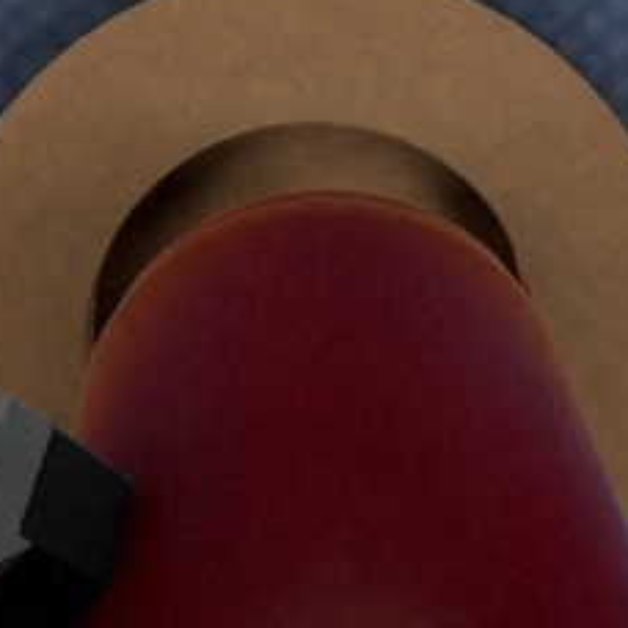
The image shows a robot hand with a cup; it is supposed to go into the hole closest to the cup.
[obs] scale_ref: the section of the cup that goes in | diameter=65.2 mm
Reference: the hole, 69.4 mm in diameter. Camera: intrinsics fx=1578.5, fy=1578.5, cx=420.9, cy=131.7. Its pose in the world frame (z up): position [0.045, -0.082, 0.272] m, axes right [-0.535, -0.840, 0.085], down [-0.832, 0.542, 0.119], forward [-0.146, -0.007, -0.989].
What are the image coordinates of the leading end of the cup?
(323, 382)

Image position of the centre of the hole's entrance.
(313, 346)

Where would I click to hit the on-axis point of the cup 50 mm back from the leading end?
(337, 614)

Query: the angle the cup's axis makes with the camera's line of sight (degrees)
31°

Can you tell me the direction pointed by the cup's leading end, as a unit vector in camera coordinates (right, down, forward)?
[-0.09, -0.37, 0.93]

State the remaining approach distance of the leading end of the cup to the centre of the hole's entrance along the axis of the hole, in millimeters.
Unclear from nearly end-on: about 4 to 29 mm. A look from the side would help.

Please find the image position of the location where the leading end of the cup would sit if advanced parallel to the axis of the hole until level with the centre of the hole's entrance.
(320, 345)

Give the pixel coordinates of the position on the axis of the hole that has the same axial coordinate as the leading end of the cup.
(315, 383)

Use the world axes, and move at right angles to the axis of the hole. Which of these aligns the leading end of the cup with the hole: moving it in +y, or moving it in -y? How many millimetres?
+y, 1.0 mm

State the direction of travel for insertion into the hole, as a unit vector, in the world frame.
[0.00, 0.00, -1.00]

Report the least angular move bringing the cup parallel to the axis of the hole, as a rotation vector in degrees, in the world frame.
[8, 13, 0]

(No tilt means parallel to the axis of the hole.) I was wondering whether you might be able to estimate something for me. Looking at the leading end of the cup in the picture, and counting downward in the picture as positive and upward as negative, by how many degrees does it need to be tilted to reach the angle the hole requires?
+15°

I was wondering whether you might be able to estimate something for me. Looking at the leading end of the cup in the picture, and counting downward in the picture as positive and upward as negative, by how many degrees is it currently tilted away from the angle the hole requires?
-15°

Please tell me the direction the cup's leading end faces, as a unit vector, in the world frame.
[0.22, -0.13, -0.97]
